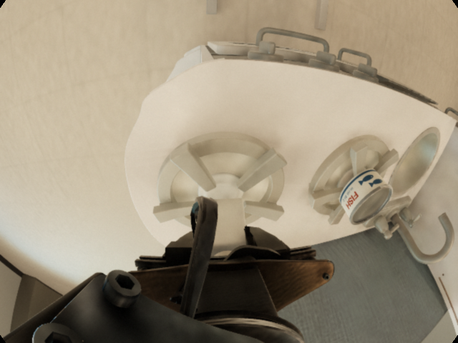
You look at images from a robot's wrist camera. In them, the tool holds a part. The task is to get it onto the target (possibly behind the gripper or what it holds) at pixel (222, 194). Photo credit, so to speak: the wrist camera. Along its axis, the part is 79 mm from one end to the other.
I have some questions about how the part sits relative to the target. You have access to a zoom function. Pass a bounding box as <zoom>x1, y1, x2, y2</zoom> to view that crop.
<zoom>120, 160, 270, 310</zoom>
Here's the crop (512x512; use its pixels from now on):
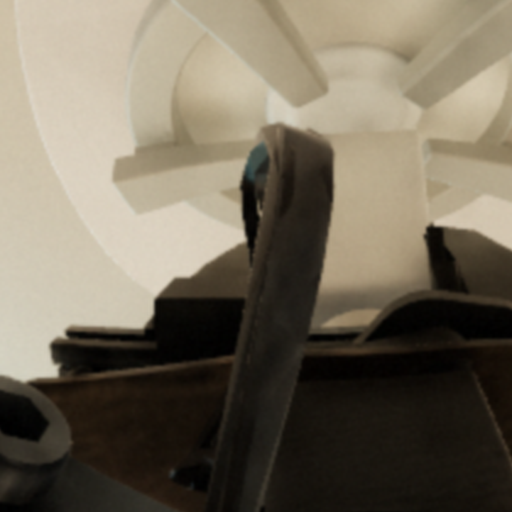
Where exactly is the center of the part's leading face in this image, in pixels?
[353, 190]
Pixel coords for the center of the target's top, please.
[349, 118]
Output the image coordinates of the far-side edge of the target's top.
[354, 156]
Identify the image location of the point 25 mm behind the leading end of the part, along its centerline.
[357, 243]
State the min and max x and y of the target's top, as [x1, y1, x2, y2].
[290, 74, 407, 156]
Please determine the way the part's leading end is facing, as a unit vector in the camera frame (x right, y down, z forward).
[-0.07, -0.31, 0.95]
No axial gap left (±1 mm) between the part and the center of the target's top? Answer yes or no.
no
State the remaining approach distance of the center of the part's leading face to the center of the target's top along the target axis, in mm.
23.5 mm
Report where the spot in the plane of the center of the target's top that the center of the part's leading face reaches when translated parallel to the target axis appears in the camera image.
[344, 128]
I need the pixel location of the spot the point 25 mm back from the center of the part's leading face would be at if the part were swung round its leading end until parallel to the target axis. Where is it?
[365, 268]
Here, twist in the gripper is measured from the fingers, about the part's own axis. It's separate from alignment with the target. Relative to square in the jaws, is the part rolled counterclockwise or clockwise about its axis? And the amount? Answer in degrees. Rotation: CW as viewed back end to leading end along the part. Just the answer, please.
2 degrees clockwise
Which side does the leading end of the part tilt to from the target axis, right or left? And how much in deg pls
2 degrees right
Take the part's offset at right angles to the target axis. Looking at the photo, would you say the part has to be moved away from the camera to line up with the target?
No
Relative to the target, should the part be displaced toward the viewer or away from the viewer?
Toward the viewer
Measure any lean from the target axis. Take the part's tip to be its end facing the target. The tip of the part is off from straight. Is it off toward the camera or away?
away
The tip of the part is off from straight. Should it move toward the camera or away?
toward
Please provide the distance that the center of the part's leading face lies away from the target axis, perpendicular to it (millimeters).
4.5
